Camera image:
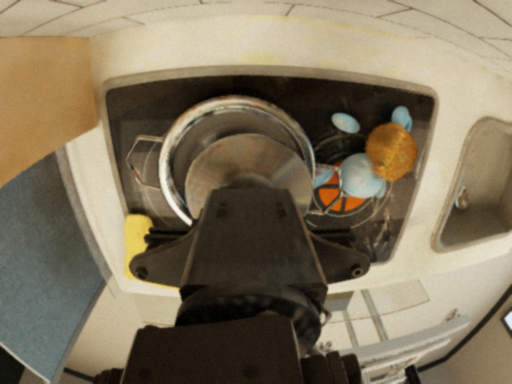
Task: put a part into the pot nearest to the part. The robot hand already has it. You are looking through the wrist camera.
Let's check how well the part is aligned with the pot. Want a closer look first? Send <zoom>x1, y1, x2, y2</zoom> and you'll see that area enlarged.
<zoom>100, 30, 400, 330</zoom>
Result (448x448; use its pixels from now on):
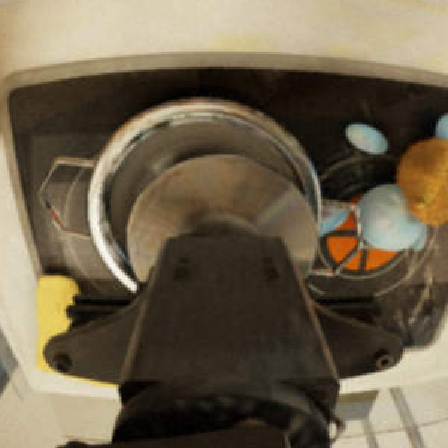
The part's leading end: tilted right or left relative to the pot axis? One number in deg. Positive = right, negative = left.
+0.3
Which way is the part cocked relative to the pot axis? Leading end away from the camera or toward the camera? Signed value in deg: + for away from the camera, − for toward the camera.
-0.6
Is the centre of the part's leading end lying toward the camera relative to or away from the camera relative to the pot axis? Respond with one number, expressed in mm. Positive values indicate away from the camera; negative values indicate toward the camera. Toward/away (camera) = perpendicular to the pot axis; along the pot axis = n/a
+11
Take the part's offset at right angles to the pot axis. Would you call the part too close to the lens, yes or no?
No
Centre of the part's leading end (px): (221, 248)
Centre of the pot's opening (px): (201, 221)
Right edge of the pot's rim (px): (304, 225)
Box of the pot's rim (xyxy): [101, 116, 305, 303]
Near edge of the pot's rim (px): (204, 115)
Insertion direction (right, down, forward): [-0.03, -0.48, 0.87]
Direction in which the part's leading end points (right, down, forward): [-0.03, -0.49, 0.87]
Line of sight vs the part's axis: 30.6°
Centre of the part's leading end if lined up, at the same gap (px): (201, 225)
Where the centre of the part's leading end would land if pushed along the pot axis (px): (221, 244)
